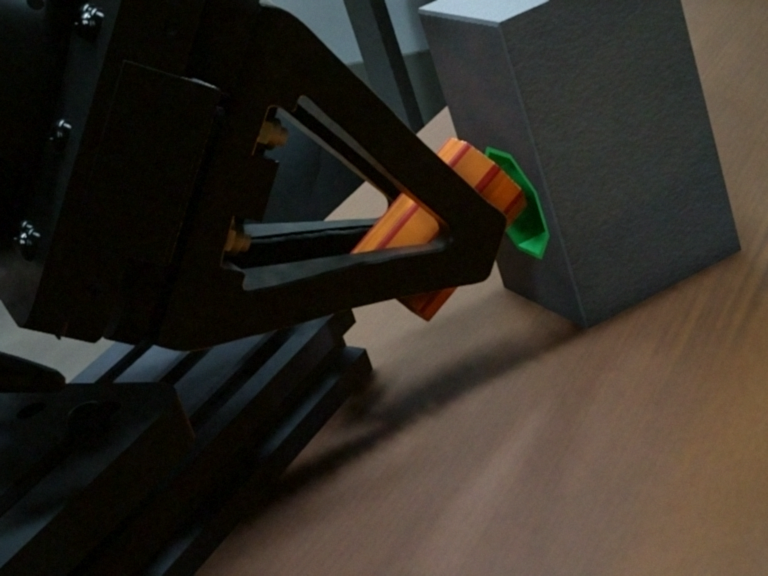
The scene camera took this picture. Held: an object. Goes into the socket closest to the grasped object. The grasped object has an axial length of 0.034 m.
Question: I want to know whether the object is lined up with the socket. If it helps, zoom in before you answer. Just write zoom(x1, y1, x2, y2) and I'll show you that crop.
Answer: zoom(320, 0, 640, 320)
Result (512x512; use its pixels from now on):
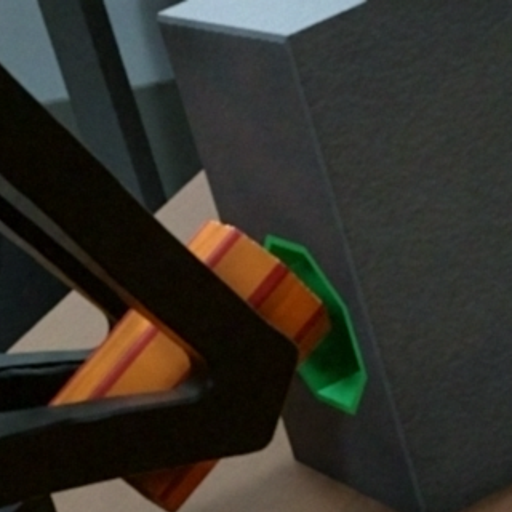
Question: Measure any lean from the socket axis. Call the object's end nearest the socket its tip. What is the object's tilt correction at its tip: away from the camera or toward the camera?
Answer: The tip needs 11° away from the camera.
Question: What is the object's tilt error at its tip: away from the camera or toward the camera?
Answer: The tip is off by 11° toward the camera.
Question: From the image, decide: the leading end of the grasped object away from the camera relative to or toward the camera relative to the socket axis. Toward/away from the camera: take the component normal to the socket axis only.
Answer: Toward
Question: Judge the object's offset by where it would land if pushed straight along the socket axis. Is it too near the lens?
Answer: Yes
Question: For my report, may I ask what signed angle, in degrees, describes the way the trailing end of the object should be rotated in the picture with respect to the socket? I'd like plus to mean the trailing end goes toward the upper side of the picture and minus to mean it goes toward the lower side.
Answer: +24°
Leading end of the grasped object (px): (270, 273)
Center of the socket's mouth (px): (310, 324)
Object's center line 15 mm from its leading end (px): (200, 356)
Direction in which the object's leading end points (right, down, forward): [0.65, -0.76, 0.08]
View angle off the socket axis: 68 degrees
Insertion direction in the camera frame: [0.86, -0.42, 0.28]
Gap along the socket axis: 0.005 m
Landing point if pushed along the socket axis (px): (300, 259)
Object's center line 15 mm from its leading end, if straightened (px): (176, 317)
